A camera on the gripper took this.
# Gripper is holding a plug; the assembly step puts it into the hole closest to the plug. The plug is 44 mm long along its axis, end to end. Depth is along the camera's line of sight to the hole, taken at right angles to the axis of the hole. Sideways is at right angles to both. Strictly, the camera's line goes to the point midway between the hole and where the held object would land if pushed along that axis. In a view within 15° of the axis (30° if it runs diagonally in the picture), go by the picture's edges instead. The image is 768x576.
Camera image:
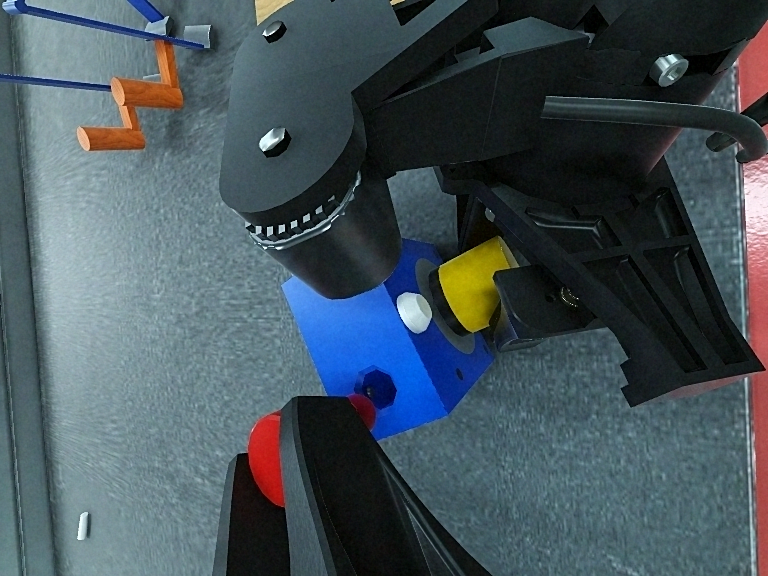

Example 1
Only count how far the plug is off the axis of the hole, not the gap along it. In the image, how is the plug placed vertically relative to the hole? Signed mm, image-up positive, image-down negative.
-4 mm
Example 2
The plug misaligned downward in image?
Yes
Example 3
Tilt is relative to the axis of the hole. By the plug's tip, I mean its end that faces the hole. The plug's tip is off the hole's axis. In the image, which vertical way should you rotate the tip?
Up
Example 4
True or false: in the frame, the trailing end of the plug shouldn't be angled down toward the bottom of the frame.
False
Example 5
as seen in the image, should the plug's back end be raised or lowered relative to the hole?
it should be lowered.
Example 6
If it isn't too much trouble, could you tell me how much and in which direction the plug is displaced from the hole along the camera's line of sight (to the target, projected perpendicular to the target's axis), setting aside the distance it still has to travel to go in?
3 mm toward the camera
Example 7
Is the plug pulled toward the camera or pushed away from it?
pulled
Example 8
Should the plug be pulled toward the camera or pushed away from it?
pushed
